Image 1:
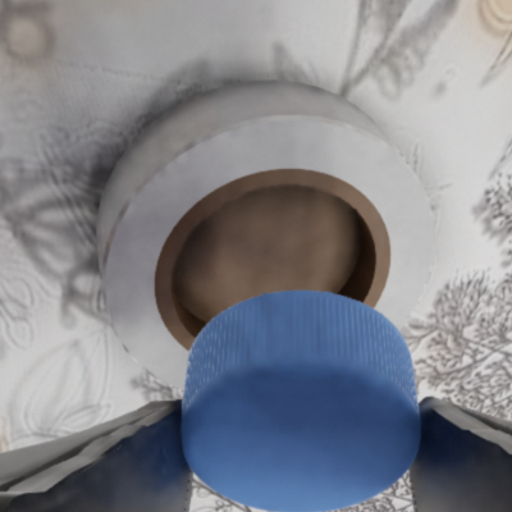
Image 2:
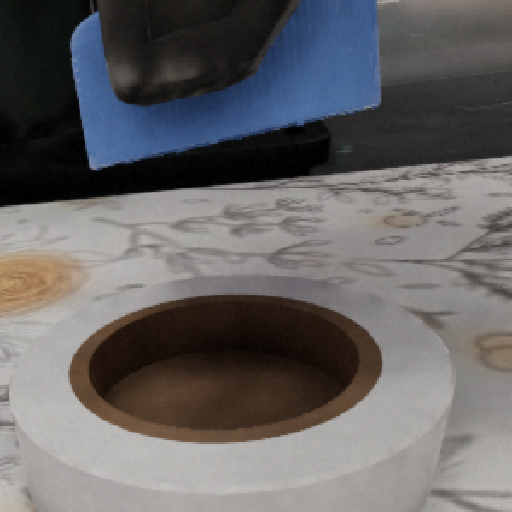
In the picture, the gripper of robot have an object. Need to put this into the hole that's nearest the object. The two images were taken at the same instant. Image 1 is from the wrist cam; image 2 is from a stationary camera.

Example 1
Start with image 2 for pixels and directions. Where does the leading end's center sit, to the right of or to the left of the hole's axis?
right
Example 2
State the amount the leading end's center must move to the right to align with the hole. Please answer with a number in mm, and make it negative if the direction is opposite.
-1.2
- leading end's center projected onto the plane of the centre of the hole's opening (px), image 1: (261, 273)
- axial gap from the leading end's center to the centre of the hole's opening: 26.0 mm
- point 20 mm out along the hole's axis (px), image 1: (305, 352)
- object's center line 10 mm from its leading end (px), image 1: (300, 427)
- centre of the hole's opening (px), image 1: (276, 279)
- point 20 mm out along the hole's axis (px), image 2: (218, 203)
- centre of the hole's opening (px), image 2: (219, 356)
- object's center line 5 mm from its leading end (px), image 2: (223, 92)
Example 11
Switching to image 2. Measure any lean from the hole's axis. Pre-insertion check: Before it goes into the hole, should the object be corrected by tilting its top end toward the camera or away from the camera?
Its top end should be tilted 13° toward the camera.
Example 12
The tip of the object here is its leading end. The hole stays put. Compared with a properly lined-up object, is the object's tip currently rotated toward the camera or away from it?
The tip is rotated 13° toward the camera.
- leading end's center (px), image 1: (299, 373)
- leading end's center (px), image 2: (228, 141)
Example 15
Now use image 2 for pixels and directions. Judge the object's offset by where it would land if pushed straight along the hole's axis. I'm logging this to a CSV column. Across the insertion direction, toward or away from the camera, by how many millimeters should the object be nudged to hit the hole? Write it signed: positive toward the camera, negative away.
2.7
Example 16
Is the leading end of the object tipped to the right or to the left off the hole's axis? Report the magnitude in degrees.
7° right
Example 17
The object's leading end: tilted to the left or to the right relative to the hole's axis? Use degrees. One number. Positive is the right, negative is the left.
7
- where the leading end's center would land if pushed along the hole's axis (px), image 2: (228, 346)
